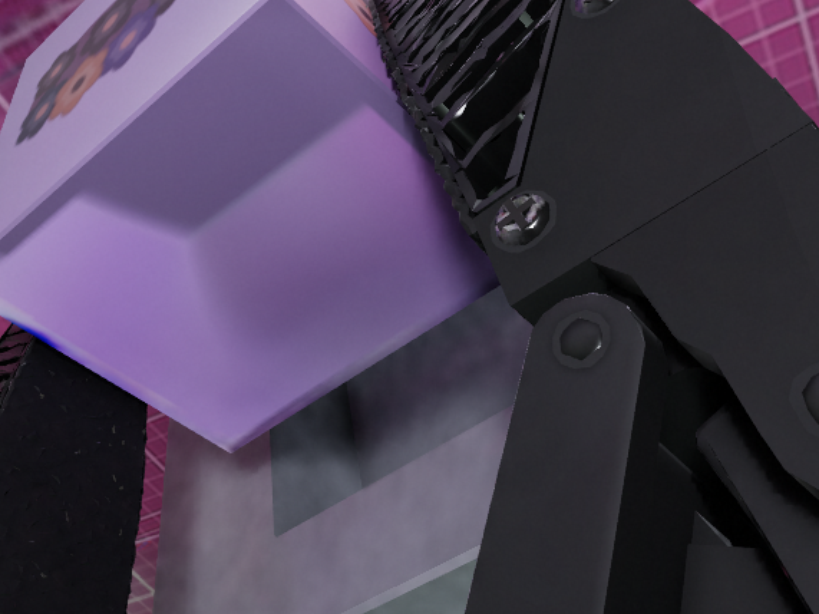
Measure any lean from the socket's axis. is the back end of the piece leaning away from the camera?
no

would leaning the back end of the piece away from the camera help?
yes

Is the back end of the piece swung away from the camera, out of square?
No

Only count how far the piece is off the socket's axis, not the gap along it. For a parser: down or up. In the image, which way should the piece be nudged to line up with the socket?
down

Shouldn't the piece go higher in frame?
No

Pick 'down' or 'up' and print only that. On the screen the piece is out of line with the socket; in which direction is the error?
up

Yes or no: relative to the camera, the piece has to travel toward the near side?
Yes
